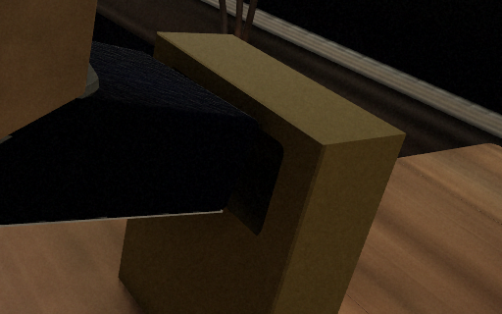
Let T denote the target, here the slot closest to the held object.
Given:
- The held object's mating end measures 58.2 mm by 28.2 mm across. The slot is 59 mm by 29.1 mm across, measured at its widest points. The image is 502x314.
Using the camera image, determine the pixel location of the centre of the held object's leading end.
(184, 125)
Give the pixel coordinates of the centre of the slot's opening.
(211, 144)
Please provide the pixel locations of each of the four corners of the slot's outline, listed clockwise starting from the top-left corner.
(170, 64), (285, 146), (259, 238), (156, 143)
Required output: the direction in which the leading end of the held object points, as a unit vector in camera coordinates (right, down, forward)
[0.65, 0.03, 0.76]
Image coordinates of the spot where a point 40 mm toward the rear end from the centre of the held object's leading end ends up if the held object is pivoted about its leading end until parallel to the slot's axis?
(54, 136)
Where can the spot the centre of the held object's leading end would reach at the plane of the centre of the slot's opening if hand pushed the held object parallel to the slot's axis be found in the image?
(199, 123)
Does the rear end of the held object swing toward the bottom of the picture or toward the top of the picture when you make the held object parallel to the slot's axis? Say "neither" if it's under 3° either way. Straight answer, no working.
down
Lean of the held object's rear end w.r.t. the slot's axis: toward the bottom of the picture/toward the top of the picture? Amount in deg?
up, 8°
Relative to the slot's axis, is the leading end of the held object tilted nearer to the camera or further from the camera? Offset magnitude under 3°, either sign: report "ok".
further
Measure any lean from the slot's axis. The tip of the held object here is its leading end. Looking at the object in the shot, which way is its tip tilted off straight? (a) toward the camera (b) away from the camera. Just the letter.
b
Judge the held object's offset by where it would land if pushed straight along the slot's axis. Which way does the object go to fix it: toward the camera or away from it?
Toward the camera, 5.6 mm.
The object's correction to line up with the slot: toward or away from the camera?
Toward
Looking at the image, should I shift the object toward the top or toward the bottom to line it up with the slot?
Shift it toward the bottom of the image.
